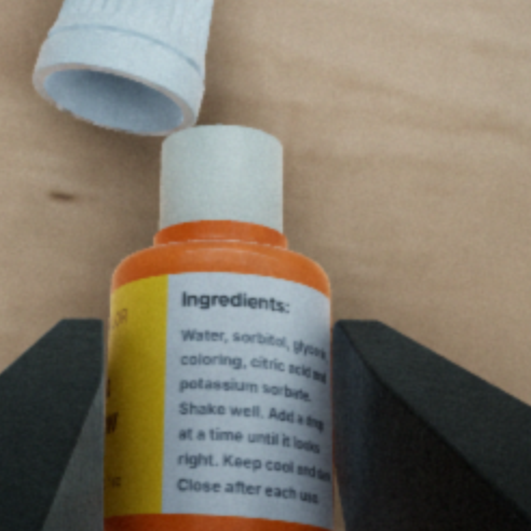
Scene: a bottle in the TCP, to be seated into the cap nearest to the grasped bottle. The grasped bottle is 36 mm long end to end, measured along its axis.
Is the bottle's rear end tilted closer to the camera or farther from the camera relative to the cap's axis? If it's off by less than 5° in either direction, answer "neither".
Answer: neither
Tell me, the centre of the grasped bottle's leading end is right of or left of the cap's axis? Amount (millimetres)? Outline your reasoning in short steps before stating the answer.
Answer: Leading end at (221, 148), cap at (113, 101)
Gap along the axis ≈ 5.8 mm
Pushed straight in, it lands at (235, 90)
Its miss has a component of 115.3 px right
Scale that way ≈ 10.43 px/mm
Offset = 115.3 / 10.43 = 11.1 mm
Answer: Right, 11.1 mm
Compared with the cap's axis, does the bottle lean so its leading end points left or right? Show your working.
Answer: Leading end at (221, 148)
30 mm back along its center line: (216, 486)
If it were straight, that would be at (140, 475)
The difference has a component of 75.5 px right
At about 12.21 px/mm, that's 75.5 / 12.21 = 6.2 mm
Its rear end leans asin(6.2 / 30) = 12° that way, so its leading end points left
Answer: Left
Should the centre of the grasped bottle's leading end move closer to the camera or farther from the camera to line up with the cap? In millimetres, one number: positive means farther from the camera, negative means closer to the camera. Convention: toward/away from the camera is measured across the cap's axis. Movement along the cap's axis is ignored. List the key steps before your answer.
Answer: Leading end at (221, 148), cap at (113, 101)
Gap along the axis ≈ 5.8 mm
Pushed straight in, it lands at (235, 90)
Its miss has a component of 41.4 px closer to the camera
Scale that way ≈ 3.82 px/mm
Offset = 41.4 / 3.82 = 10.8 mm
Answer: +10.8
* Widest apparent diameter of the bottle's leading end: 120 px
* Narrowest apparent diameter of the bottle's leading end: 45 px
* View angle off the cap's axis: 69°
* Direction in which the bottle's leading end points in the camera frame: [0.07, -0.93, 0.36]
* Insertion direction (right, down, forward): [0.27, -0.92, 0.30]
